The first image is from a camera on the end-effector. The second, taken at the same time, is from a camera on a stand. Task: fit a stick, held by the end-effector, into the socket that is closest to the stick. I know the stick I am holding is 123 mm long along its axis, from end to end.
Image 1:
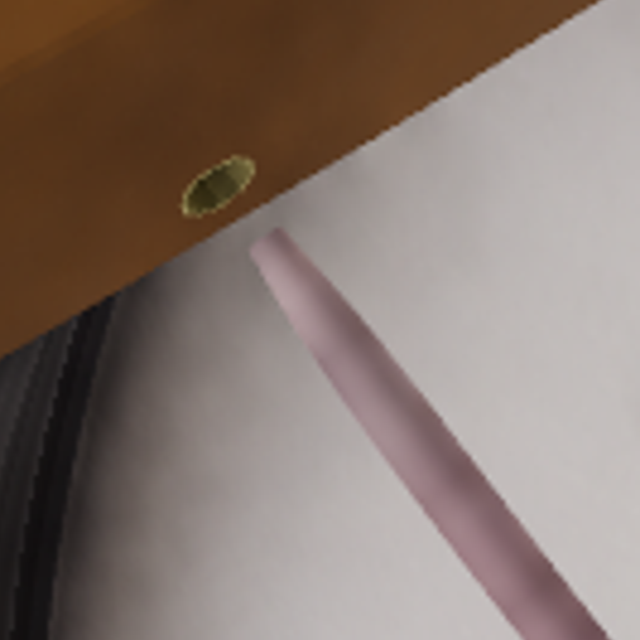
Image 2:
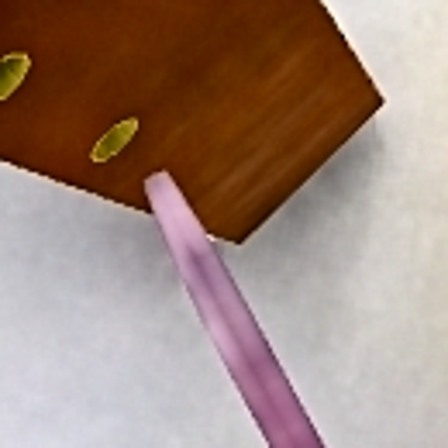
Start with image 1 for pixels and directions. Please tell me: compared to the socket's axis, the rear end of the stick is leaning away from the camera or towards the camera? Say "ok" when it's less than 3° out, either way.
Away
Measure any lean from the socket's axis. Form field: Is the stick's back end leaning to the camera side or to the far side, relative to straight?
The back end leans 16.2° to the far side.
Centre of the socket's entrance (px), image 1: (217,186)
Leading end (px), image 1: (264,238)
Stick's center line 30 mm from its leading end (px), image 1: (552,621)
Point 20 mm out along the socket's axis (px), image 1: (394,431)
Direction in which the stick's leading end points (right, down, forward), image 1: [-0.59, -0.76, 0.26]
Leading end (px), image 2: (154,177)
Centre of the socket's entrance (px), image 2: (114,140)
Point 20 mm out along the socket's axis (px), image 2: (262,302)
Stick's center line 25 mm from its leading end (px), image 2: (286,427)
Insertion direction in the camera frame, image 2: [-0.70, -0.67, 0.24]
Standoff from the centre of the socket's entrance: 5 mm
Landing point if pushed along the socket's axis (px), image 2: (119,138)
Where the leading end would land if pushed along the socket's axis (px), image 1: (223,180)
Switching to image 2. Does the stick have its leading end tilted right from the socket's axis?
Yes
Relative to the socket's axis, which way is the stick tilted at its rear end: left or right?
Left
